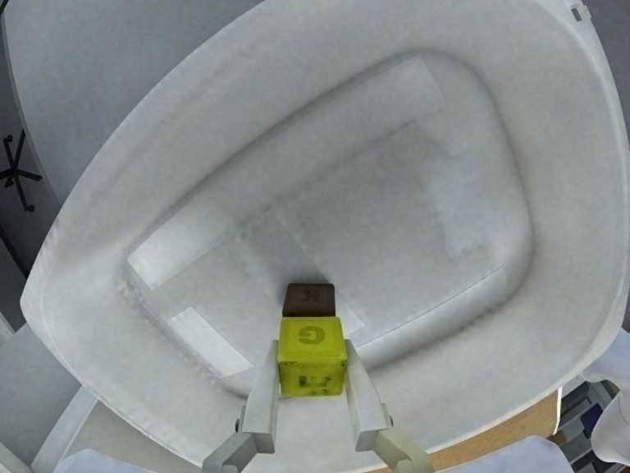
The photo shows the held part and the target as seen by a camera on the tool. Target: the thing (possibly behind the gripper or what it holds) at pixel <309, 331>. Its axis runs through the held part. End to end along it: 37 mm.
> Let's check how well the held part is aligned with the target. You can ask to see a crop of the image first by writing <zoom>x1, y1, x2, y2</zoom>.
<zoom>240, 270, 390, 420</zoom>
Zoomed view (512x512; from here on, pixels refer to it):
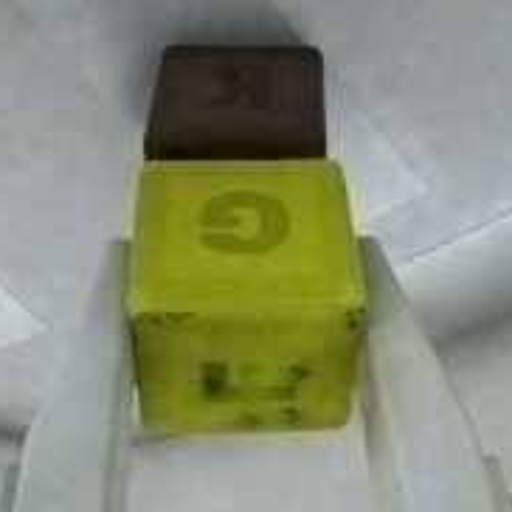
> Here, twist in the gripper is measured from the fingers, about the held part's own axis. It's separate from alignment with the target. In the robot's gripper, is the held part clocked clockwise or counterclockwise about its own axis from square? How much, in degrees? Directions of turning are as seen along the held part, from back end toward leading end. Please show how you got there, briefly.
Across its leading end, its midline runs from (145, 227) to (335, 224)
Square in the fingers, that would run from (145, 226) to (335, 225)
So it's rolled about 1° counterclockwise
Answer: counterclockwise, 1°
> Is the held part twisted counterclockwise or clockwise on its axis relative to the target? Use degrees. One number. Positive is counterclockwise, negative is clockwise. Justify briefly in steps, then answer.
Across its leading end, its midline runs from (145, 227) to (335, 224)
Matched to the target, that would run from (145, 228) to (335, 223)
So it's rolled about 1° clockwise
Answer: -1
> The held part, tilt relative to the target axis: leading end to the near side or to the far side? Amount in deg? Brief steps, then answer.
If it were straight, the held part would be seen about 44° from end-on
It's seen about 44° from end-on
Its back end leans 44 - 44 = 0°
Answer: 0°
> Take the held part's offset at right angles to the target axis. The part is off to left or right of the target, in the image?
Right
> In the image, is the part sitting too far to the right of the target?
Yes
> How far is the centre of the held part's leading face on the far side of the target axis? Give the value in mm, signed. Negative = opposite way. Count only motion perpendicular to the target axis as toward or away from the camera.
-7.8
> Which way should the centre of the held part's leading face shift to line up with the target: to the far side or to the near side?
far side
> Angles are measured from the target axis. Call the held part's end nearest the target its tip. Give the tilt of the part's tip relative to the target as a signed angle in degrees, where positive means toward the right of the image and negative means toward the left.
-4°
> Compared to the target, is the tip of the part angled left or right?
Left.
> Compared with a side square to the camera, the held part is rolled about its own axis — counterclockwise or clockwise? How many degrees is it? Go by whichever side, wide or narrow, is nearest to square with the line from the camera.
clockwise, 2°
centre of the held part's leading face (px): (240, 227)
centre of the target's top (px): (235, 210)
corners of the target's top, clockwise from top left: (143, 143), (324, 146), (318, 269), (156, 265)
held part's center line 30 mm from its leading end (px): (245, 348)
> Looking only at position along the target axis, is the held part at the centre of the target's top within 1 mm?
no
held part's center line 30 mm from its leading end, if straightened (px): (232, 349)
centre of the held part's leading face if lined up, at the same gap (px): (232, 254)
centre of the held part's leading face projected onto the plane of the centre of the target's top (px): (243, 183)
